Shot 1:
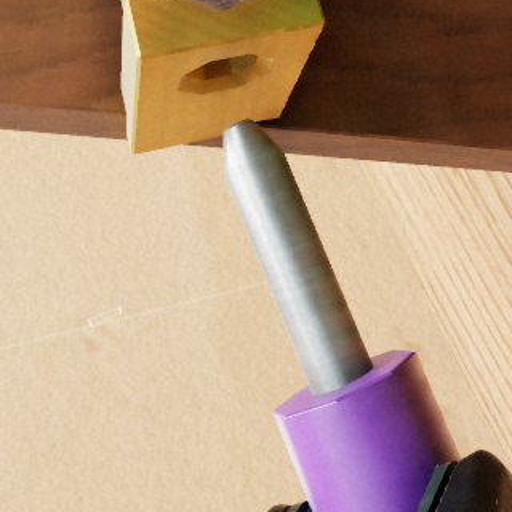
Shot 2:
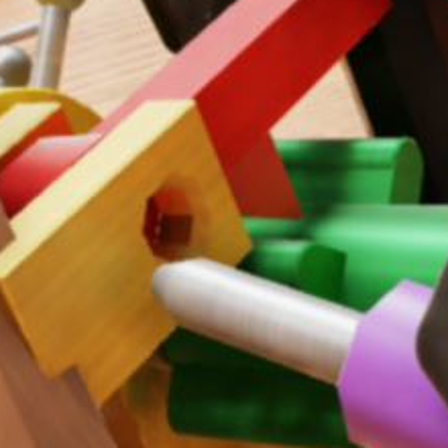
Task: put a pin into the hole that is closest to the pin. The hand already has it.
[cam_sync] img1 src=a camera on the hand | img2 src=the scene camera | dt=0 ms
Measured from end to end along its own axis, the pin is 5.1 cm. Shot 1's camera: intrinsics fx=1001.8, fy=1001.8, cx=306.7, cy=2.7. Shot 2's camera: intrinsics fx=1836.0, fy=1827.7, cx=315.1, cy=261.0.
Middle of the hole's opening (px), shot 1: [225, 74]
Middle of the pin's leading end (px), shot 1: [237, 123]
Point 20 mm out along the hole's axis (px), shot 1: [283, 299]
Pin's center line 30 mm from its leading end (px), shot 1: [365, 434]
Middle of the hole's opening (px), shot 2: [176, 222]
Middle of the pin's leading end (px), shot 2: [160, 280]
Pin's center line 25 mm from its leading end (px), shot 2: [392, 364]
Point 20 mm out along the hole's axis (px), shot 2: [363, 228]
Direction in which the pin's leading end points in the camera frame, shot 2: [-0.76, -0.25, 0.60]
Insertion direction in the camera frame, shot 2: [-0.80, -0.03, 0.59]
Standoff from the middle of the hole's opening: 3 mm
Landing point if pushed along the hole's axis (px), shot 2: [137, 279]
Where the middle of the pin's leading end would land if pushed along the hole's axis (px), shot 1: [230, 97]

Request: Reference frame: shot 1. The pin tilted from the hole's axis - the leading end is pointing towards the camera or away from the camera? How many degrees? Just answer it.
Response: Towards, 10°

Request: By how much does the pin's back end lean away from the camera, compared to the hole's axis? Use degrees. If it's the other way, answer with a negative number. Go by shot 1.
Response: +10

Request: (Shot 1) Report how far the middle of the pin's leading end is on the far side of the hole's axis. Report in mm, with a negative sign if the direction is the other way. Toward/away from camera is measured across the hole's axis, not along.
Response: +7

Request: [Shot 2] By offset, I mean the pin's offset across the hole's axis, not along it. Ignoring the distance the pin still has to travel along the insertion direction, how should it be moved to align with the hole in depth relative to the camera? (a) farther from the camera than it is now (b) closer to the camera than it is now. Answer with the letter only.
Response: a

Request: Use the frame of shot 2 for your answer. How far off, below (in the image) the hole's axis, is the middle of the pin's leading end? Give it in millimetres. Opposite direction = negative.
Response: +5

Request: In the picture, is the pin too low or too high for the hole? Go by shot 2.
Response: It's too low in the picture.
